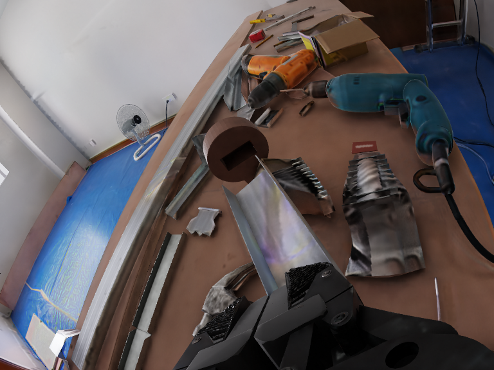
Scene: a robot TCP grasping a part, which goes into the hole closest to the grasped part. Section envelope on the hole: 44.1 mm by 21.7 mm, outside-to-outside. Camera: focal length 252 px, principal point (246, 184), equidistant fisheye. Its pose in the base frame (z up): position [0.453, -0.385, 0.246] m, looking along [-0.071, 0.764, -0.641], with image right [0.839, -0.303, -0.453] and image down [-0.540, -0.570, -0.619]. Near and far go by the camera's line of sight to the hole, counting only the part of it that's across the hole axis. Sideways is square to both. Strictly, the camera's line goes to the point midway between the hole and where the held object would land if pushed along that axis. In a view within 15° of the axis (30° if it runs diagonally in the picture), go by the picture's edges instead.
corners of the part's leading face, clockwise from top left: (221, 184), (255, 154), (267, 167), (235, 196)
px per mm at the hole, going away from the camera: 0.7
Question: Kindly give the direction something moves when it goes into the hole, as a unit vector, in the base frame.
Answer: [0.00, 1.00, 0.00]
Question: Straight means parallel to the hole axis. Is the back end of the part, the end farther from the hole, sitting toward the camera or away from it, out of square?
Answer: Toward the camera
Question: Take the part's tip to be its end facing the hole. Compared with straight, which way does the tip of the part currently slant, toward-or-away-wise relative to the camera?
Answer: Away from the camera
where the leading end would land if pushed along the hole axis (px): (227, 144)
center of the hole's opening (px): (239, 155)
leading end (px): (244, 176)
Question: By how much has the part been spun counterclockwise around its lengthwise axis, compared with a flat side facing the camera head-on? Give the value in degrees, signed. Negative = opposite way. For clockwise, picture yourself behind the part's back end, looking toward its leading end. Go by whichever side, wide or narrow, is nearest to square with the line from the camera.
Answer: 15
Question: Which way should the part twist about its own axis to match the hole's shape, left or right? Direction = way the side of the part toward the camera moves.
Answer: right
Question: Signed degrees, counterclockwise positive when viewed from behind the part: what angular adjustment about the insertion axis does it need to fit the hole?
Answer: -10
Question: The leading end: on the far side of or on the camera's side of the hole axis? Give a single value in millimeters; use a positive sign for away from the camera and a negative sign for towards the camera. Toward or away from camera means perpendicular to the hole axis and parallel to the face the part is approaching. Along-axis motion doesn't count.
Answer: -21.4
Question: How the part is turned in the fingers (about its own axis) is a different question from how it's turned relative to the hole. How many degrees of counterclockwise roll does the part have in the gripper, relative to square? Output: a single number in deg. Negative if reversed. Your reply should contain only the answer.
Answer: 12
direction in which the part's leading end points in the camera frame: [-0.30, -0.54, 0.79]
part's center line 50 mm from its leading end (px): (262, 207)
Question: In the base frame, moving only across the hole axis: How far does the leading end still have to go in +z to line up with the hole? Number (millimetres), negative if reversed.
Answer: -21.8
